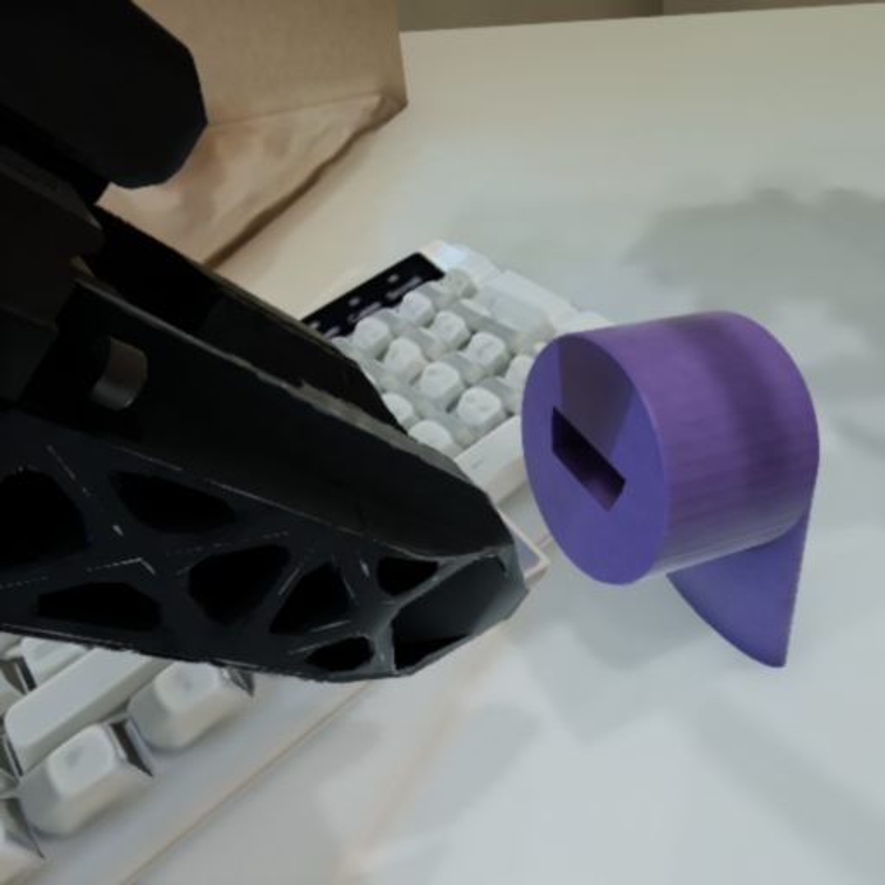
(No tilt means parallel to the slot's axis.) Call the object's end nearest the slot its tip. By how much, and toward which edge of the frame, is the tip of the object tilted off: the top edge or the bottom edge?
14° toward the top edge

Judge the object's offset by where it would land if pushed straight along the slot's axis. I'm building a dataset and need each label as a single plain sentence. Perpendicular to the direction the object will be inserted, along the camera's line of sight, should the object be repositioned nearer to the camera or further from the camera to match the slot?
It should be repositioned further from the camera.

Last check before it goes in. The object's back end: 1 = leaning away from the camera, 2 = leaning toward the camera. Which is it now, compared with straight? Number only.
1

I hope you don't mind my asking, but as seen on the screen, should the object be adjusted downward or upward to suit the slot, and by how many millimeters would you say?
Upward, 9.0 mm
